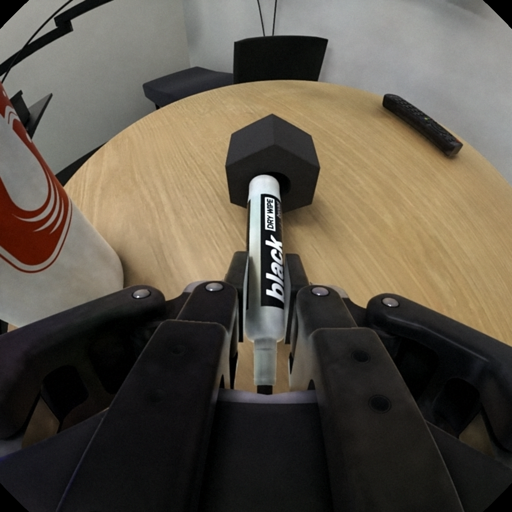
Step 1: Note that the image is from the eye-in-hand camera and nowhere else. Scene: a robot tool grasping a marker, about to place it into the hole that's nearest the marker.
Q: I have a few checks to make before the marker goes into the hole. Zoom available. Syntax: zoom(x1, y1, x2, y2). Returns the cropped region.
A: zoom(180, 150, 350, 320)
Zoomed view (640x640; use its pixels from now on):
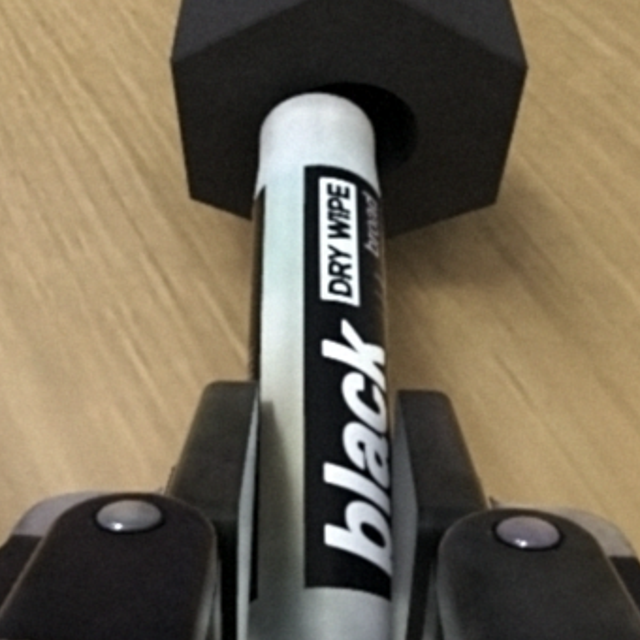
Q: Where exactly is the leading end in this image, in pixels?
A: [317, 136]
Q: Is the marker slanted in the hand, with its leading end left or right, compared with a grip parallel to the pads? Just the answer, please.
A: left
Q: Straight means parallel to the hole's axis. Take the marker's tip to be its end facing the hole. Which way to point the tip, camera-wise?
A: Toward the camera.
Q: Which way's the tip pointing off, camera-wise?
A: Away from the camera.
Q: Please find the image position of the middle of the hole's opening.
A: [347, 136]
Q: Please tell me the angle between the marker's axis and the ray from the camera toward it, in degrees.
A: 38.6 degrees
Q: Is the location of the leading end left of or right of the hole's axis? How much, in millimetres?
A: left, 5.0 mm
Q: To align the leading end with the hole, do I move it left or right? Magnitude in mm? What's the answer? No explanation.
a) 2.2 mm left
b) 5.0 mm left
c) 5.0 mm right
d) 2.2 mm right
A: c
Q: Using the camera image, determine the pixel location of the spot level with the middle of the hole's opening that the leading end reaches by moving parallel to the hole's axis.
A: [317, 128]
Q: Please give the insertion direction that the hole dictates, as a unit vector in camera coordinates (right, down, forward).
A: [0.02, -0.87, 0.50]
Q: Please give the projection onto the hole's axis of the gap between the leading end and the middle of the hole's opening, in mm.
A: 2.0 mm
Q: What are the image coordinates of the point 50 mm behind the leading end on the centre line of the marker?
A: [318, 383]
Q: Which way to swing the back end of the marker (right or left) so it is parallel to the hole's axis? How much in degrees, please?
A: left, 0.5 degrees
